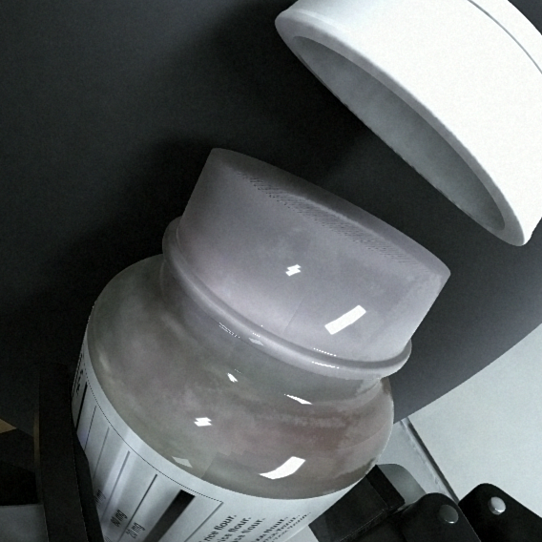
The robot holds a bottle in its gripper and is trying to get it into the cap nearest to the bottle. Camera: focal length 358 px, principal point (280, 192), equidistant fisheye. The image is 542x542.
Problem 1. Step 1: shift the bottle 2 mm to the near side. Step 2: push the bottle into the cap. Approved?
Not yet. Tilt the bottle's rear end 15° left, pivoting on its leading end. Then make that move, and slide it straight in.
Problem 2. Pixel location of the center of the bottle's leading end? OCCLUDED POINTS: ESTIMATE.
(334, 206)
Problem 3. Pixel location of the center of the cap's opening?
(397, 134)
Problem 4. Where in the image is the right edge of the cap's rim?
(492, 228)
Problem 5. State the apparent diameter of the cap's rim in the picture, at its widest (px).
286
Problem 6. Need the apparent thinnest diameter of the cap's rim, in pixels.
44
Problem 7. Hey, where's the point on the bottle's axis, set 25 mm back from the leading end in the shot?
(255, 349)
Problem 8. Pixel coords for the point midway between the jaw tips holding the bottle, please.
(179, 403)
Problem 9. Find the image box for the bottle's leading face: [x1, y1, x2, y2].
[212, 147, 450, 275]
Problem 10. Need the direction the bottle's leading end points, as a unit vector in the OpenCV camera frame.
[0.44, -0.89, -0.15]
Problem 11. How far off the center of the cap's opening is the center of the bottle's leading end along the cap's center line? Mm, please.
13 mm
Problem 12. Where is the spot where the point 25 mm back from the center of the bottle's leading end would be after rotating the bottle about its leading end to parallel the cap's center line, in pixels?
(221, 322)
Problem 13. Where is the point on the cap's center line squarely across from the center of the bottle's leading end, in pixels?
(332, 206)
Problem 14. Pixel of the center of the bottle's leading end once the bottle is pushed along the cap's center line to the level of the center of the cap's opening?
(397, 136)
